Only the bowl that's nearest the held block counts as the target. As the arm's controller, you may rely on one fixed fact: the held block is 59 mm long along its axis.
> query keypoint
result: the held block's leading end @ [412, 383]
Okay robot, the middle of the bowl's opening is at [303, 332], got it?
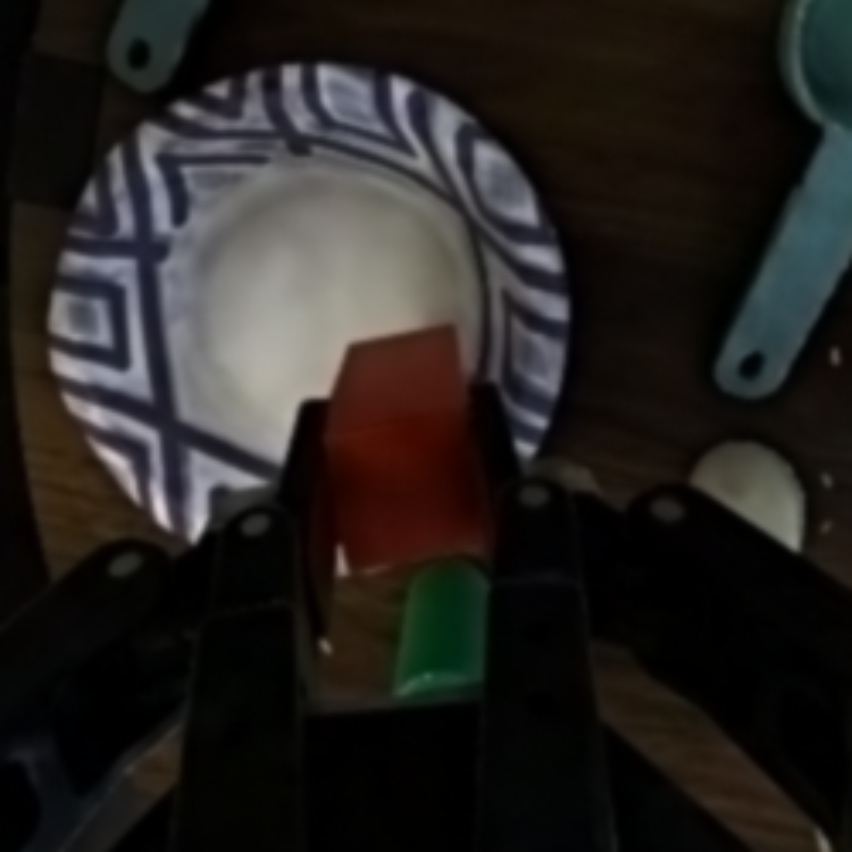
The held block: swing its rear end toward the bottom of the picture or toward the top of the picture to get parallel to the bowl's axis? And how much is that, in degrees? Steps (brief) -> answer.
Leading end at [412, 383]
50 mm back along its center line: [407, 471]
If it were straight, that would be at [393, 451]
The difference has a component of 19.8 px toward the bottom of the picture
At about 4.75 px/mm, that's 19.8 / 4.75 = 4.2 mm
Its rear end leans asin(4.2 / 50) = 5° that way, so its leading end points toward the top of the picture
Final answer: 5° up

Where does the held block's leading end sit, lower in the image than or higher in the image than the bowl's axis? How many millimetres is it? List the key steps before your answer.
Leading end at [412, 383], bowl at [303, 332]
Gap along the axis ≈ 12.8 mm
Pushed straight in, it lands at [415, 371]
Its miss has a component of 37.8 px toward the bottom of the picture
Scale that way ≈ 3.42 px/mm
Offset = 37.8 / 3.42 = 11.1 mm
Final answer: 11.1 mm lower

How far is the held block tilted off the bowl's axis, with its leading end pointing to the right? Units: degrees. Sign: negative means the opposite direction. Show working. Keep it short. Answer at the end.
Leading end at [412, 383]
50 mm back along its center line: [407, 471]
If it were straight, that would be at [393, 451]
The difference has a component of 13.6 px to the right
At about 4.91 px/mm, that's 13.6 / 4.91 = 2.8 mm
Its rear end leans asin(2.8 / 50) = 3° that way, so its leading end points to the left
Final answer: -3

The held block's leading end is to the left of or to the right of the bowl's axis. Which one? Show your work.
Leading end at [412, 383], bowl at [303, 332]
Gap along the axis ≈ 12.8 mm
Pushed straight in, it lands at [415, 371]
Its miss has a component of 111.7 px to the right
Scale that way ≈ 3.46 px/mm
Offset = 111.7 / 3.46 = 32.3 mm
Final answer: right
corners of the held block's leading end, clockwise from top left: [346, 343], [455, 321], [477, 423], [371, 444]
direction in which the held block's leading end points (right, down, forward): [0.01, -0.19, 0.98]
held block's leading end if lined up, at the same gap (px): [293, 341]
